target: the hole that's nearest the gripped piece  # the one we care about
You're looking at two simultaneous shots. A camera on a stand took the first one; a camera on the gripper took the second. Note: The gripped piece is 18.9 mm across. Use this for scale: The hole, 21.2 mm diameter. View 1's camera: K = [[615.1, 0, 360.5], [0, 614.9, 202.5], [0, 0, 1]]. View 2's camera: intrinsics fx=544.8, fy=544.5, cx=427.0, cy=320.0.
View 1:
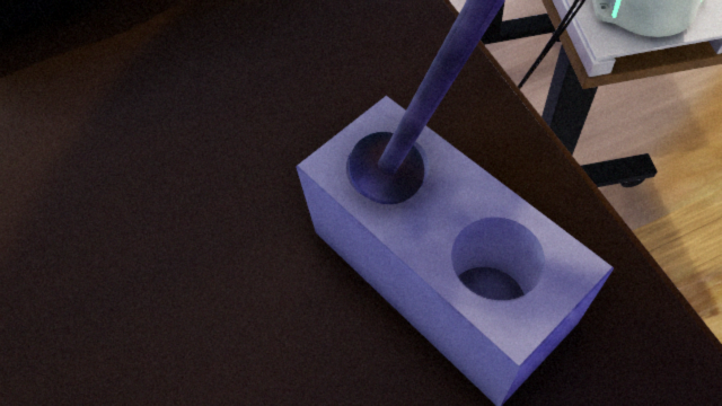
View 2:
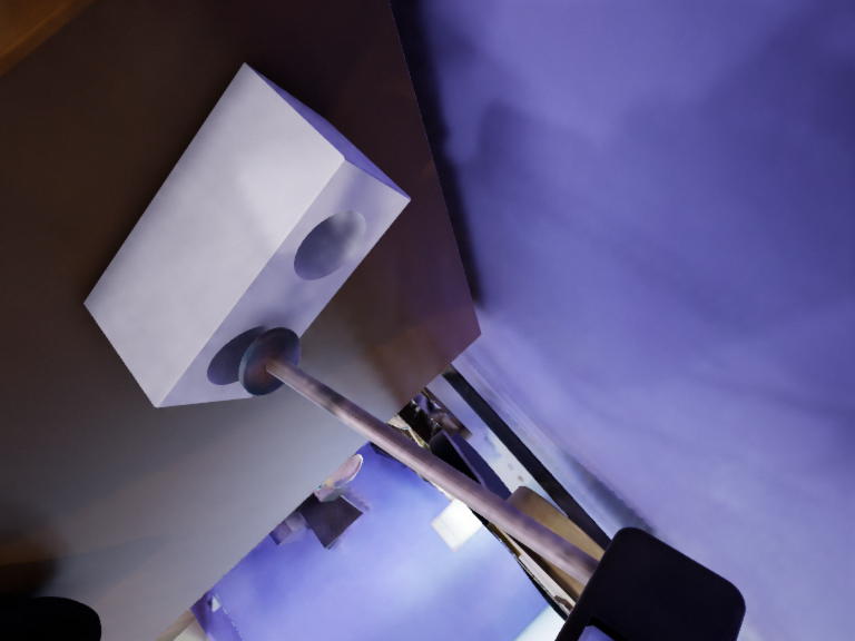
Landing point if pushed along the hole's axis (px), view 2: (259, 348)
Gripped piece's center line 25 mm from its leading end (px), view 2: (339, 406)
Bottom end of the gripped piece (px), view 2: (268, 360)
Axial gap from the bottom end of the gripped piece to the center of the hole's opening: 4 mm
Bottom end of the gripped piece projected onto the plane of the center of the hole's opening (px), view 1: (386, 178)
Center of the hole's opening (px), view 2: (245, 355)
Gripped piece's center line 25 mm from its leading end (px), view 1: (413, 122)
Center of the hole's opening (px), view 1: (387, 166)
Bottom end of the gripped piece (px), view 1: (385, 169)
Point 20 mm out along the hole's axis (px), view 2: (291, 412)

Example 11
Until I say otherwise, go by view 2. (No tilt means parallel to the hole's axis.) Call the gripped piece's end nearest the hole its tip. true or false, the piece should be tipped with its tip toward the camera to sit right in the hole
true

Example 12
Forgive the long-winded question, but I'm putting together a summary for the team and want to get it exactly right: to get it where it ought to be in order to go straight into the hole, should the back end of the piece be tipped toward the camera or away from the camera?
Away

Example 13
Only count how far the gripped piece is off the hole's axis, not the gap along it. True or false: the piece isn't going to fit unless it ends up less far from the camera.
True

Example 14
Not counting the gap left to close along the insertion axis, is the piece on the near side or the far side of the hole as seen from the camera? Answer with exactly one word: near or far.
far
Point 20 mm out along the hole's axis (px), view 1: (383, 116)
